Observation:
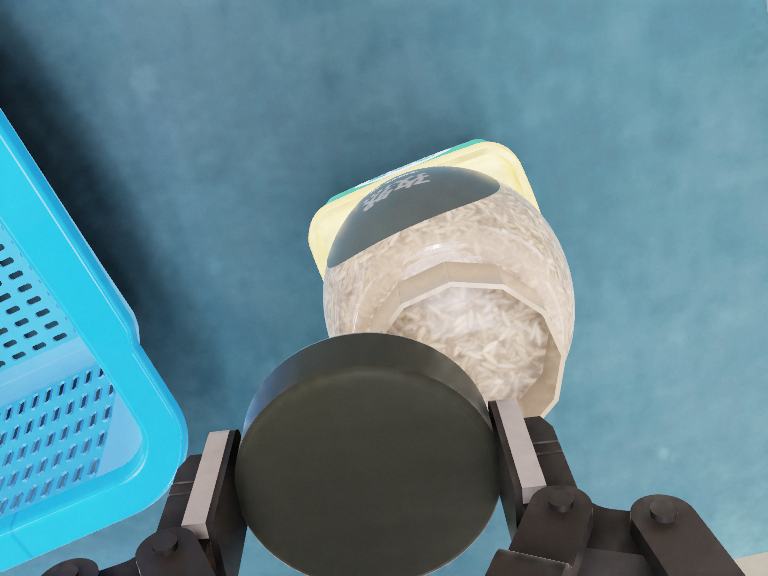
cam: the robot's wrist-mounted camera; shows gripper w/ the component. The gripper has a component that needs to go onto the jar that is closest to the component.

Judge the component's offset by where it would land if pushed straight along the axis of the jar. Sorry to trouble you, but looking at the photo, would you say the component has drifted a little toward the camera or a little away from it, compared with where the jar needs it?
away
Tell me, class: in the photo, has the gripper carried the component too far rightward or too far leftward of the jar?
It has carried it too far leftward.
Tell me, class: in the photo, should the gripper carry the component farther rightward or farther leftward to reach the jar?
It should carry it farther rightward.
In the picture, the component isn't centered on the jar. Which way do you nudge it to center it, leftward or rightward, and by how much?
Rightward, 28.8 mm
